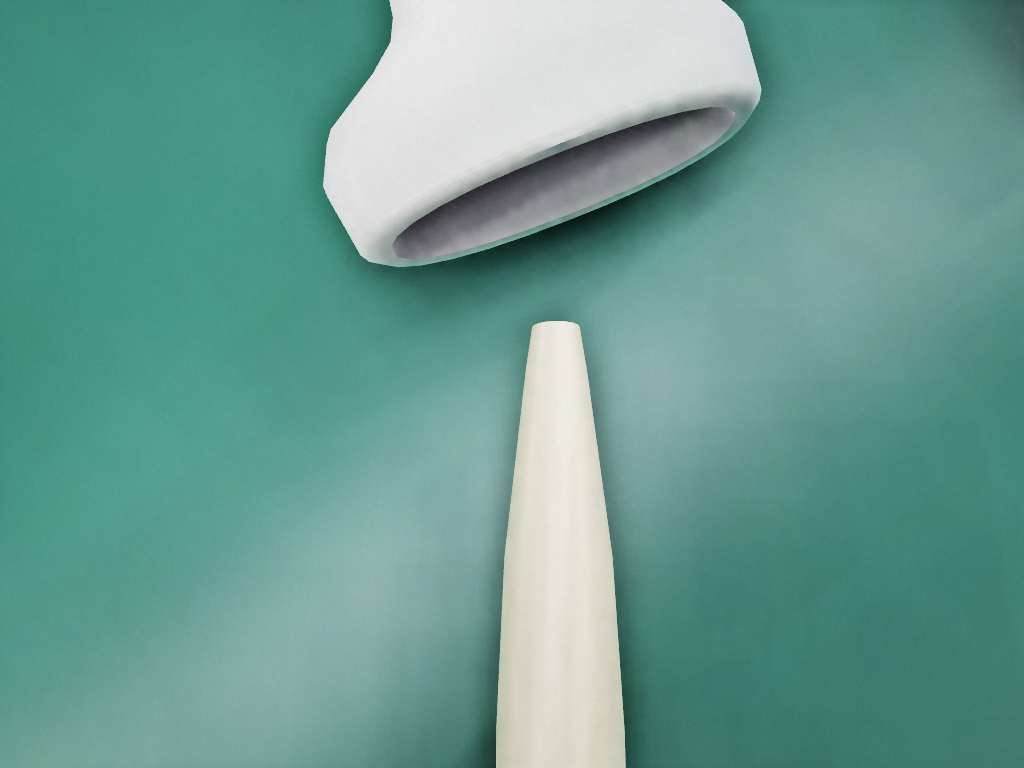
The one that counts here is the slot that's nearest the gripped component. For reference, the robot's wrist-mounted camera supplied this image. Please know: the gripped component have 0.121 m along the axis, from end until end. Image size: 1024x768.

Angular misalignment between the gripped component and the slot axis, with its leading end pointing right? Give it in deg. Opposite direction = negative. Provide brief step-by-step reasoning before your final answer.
Leading end at (555, 327)
20 mm back along its center line: (559, 691)
If it were straight, that would be at (691, 667)
The difference has a component of 129.7 px left
At about 18.73 px/mm, that's 129.7 / 18.73 = 6.9 mm
Its rear end leans asin(6.9 / 20) = 20° that way, so its leading end points right
=> 20
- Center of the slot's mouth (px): (562, 186)
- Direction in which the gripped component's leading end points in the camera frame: [0.00, -0.98, 0.19]
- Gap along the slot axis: 8.2 mm
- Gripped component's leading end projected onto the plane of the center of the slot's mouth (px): (506, 203)
